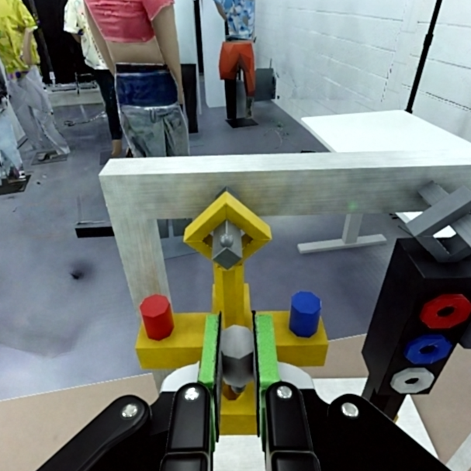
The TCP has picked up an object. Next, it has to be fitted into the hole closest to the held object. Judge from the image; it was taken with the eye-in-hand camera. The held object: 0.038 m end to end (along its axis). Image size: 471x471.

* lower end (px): (238, 390)
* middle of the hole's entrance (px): (231, 389)
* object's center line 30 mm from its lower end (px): (237, 352)
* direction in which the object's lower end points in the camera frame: [0.04, 0.84, 0.53]
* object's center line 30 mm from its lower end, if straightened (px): (237, 353)
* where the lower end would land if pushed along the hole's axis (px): (238, 394)
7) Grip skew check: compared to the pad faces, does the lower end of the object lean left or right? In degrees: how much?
right, 1°
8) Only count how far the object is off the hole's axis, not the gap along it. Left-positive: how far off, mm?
-3.3 mm
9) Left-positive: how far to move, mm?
3.3 mm
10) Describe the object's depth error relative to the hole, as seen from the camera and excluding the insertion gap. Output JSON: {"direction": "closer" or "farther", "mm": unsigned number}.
{"direction": "closer", "mm": 2.7}
